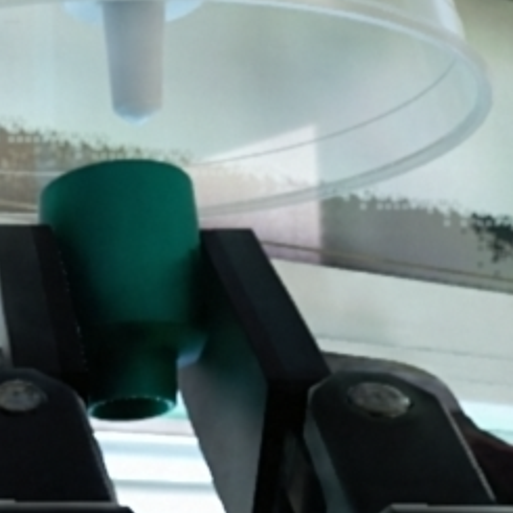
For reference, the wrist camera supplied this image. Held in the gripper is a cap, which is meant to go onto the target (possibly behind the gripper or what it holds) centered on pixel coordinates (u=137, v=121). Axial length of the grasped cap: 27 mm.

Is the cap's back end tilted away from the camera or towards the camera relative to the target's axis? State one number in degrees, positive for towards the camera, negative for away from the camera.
+12
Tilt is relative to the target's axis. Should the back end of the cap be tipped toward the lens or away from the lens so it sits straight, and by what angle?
Away from the lens, 12°
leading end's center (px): [114, 189]
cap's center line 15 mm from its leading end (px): [122, 306]
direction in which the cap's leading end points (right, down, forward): [0.00, -0.90, 0.44]
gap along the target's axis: 8 mm
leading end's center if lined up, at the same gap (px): [140, 188]
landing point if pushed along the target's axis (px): [112, 121]
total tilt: 12 deg
